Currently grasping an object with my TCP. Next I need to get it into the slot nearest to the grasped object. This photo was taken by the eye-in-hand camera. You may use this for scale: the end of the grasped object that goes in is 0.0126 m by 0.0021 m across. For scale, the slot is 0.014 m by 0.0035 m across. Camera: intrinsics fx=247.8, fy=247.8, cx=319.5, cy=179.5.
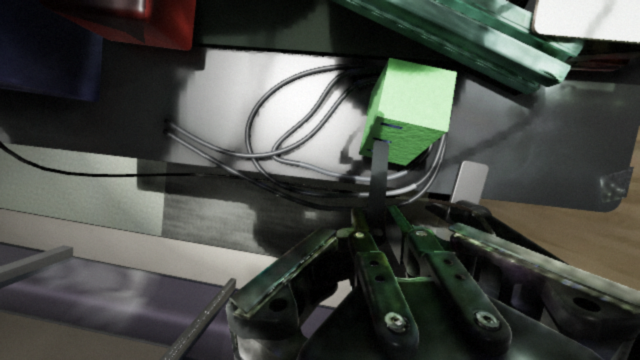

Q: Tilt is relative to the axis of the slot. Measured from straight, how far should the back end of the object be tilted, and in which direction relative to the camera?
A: 8°, away from the camera
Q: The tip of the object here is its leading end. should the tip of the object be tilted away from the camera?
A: no
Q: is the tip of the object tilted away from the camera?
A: yes
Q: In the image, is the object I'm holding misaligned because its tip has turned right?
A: No
